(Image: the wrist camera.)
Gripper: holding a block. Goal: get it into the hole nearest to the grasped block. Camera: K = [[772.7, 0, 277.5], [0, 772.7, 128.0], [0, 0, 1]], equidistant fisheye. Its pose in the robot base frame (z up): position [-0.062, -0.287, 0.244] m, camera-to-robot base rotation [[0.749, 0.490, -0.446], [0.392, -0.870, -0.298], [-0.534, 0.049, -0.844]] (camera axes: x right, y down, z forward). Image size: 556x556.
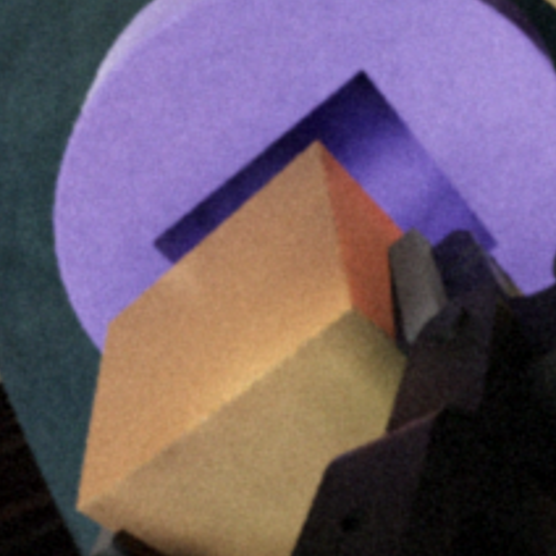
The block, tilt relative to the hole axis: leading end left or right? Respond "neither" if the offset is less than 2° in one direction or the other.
neither
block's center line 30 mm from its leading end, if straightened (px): (319, 426)
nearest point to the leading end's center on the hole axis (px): (351, 303)
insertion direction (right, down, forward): [-0.09, -0.37, 0.92]
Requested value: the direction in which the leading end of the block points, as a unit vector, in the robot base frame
[-0.64, -0.02, -0.76]
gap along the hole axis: 0.023 m
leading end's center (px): (298, 318)
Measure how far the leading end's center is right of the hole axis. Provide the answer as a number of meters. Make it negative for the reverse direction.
-0.011
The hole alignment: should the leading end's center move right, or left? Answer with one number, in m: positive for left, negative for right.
-0.011
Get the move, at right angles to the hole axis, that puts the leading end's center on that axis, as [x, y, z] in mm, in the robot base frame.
[6.2, 6.7, -5.4]
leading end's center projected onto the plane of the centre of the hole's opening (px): (286, 257)
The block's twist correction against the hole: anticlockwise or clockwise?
The twist correction is clockwise.
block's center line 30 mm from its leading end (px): (318, 422)
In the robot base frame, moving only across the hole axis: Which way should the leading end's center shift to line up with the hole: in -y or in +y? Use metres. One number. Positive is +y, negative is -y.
0.007
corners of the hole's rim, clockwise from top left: (149, 242), (361, 69), (502, 241), (308, 383)
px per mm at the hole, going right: 4.6
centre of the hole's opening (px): (333, 243)
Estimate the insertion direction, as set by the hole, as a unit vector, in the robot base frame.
[-0.66, 0.01, -0.75]
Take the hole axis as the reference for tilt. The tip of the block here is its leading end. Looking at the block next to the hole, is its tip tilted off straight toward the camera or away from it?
Its tip is tilted off away from the camera.
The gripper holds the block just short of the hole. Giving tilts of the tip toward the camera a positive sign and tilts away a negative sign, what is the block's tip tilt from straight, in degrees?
-2°
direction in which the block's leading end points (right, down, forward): [-0.08, -0.34, 0.94]
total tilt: 2°
